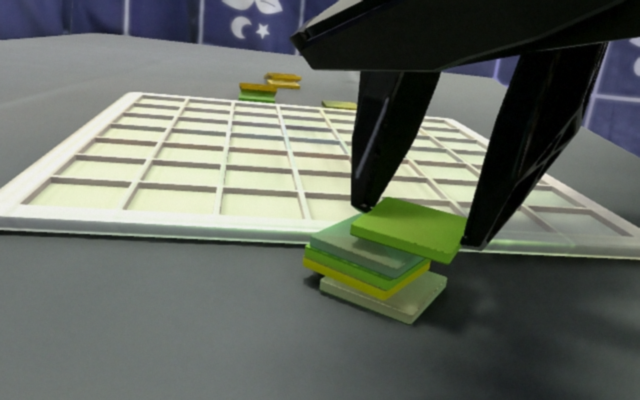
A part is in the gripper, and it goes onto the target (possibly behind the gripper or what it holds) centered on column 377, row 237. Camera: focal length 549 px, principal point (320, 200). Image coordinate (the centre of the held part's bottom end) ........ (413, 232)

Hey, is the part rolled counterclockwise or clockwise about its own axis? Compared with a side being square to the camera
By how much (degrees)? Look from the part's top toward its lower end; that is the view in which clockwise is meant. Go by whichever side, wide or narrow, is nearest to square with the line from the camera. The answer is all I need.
Clockwise, 14°
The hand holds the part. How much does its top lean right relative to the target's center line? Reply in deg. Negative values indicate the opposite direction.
0
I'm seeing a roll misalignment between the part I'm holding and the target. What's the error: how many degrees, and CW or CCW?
8° CCW
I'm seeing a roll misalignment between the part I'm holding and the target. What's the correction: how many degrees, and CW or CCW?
8° CW
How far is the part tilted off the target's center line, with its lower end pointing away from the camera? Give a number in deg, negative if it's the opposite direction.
2
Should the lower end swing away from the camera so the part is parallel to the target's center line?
No
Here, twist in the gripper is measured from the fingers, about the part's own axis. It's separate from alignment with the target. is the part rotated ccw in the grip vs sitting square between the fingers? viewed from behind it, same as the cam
yes
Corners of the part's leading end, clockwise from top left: (348, 234), (385, 205), (473, 230), (448, 265)
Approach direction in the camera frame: [-0.10, 0.94, 0.33]
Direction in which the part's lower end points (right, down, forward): [-0.10, 0.93, 0.36]
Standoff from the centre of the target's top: 2.9 mm
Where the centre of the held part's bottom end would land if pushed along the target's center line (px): (411, 242)
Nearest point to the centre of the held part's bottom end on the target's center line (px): (378, 227)
